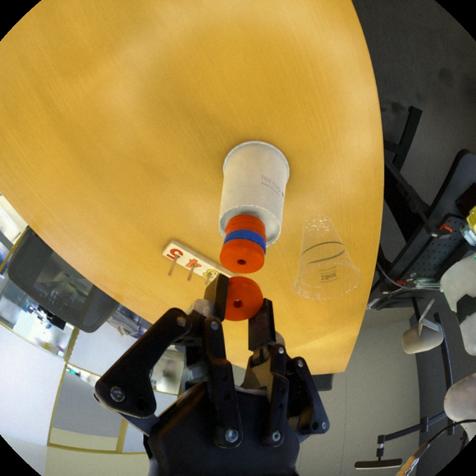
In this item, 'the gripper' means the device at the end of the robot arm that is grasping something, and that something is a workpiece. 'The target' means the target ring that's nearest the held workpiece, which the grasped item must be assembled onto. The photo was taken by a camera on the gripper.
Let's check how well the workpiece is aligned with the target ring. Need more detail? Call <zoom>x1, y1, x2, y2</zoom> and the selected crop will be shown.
<zoom>180, 220, 300, 340</zoom>
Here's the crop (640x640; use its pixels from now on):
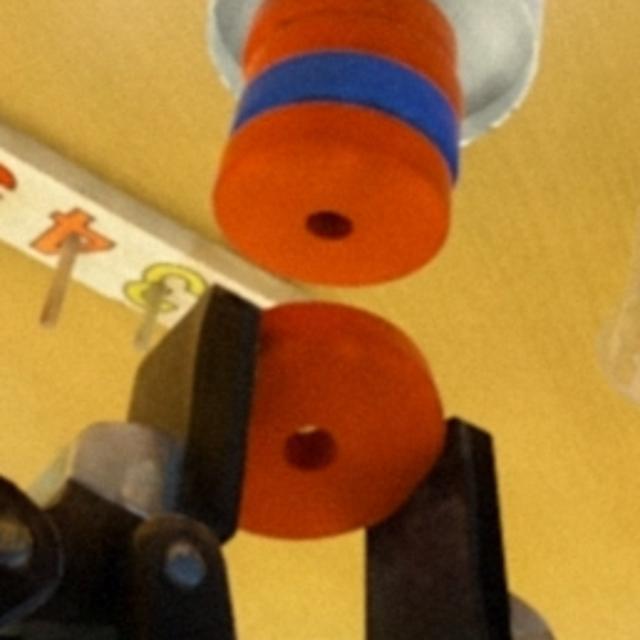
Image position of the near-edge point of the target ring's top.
[339, 151]
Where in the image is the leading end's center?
[303, 405]
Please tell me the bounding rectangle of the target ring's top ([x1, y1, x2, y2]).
[213, 150, 448, 291]
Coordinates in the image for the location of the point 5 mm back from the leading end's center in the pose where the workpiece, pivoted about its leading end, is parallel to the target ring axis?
[299, 436]
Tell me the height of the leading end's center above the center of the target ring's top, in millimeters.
30 mm
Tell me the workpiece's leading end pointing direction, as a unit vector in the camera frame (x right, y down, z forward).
[-0.10, -0.39, 0.91]
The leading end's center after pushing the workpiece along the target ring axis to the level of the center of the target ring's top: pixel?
[327, 235]
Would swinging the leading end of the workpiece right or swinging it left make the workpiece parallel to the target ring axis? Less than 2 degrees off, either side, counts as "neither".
Right
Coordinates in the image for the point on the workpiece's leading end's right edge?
[431, 407]
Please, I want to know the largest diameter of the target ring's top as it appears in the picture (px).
236 px
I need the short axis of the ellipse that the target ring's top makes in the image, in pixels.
138 px
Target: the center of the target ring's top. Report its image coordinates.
[328, 226]
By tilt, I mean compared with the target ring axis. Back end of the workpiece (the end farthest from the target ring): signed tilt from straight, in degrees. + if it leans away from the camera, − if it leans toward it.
-26.0°
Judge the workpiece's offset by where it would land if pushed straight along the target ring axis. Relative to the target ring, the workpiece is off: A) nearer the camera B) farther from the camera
B
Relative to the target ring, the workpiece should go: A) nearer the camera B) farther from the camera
A
